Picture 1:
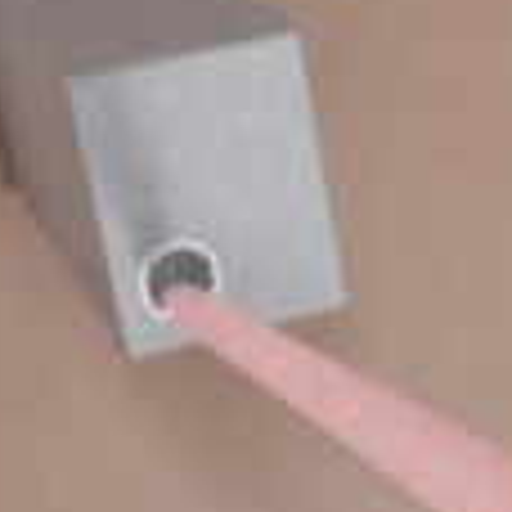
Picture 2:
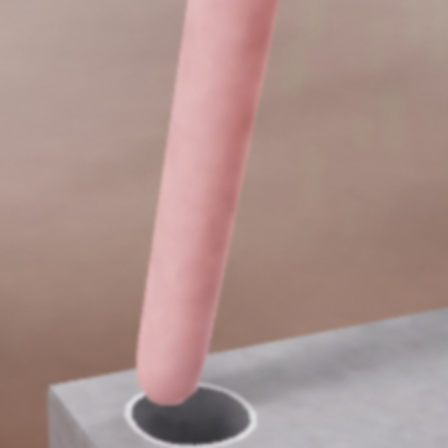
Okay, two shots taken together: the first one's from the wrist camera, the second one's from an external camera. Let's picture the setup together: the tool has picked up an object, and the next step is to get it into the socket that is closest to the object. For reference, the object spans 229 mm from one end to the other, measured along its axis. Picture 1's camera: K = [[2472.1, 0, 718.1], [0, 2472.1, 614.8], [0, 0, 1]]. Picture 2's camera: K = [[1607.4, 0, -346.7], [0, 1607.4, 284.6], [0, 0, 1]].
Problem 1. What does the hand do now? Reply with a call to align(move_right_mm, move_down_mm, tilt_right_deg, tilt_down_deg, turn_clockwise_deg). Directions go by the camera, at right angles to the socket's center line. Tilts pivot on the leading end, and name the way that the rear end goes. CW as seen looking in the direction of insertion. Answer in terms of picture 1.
align(0.8, -1.5, -5, 7, 0)

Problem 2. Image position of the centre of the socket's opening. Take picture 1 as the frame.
[180, 281]

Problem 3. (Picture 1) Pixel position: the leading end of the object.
[176, 298]

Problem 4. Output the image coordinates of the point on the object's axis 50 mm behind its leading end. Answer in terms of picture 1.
[348, 405]

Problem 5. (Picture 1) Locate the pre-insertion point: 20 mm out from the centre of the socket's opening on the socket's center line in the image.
[229, 344]

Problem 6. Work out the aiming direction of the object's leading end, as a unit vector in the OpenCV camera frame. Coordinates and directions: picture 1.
[-0.48, -0.29, 0.83]

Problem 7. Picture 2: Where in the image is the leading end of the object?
[163, 400]

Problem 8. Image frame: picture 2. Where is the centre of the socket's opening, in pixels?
[190, 415]

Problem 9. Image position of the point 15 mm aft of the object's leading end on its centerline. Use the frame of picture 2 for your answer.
[198, 197]

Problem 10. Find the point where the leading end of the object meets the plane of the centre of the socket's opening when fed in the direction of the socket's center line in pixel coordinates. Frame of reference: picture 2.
[163, 412]

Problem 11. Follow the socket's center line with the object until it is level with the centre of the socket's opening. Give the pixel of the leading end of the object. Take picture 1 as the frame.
[174, 295]
